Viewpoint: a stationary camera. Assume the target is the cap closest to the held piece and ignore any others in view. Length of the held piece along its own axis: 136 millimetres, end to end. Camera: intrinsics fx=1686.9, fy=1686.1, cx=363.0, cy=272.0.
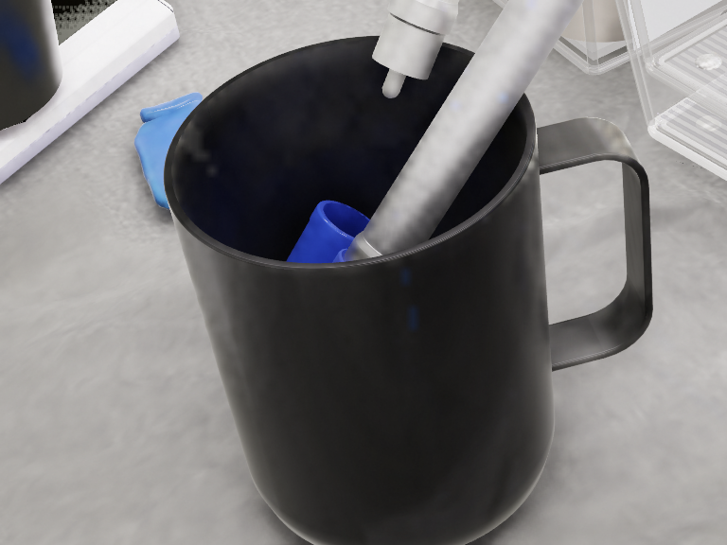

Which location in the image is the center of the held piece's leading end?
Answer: (387, 97)
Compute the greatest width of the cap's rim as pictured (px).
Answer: 63
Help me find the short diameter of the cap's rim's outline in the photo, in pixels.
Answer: 24
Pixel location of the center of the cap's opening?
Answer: (350, 222)
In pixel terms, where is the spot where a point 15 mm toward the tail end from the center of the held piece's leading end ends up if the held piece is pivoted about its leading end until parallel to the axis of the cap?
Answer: (420, 43)
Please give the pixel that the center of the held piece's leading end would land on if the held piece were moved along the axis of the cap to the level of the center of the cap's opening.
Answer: (322, 206)
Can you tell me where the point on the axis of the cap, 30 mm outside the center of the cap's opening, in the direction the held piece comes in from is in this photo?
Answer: (413, 119)
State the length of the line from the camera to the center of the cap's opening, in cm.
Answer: 40.1 cm
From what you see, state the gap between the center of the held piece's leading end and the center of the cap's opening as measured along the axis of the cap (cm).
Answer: 3.15
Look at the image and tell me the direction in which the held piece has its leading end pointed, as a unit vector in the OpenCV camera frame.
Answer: [-0.37, 0.89, 0.28]
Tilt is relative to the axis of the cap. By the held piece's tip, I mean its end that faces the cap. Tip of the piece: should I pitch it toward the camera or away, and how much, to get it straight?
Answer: Away, 7°
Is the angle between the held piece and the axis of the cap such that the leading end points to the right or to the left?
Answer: Right
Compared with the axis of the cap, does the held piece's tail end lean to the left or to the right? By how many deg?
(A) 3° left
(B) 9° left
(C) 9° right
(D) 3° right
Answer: B
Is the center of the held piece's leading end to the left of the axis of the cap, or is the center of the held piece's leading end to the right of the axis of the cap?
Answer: Left
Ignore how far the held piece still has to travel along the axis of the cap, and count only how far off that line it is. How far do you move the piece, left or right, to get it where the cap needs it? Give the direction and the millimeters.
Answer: 7.6 mm right
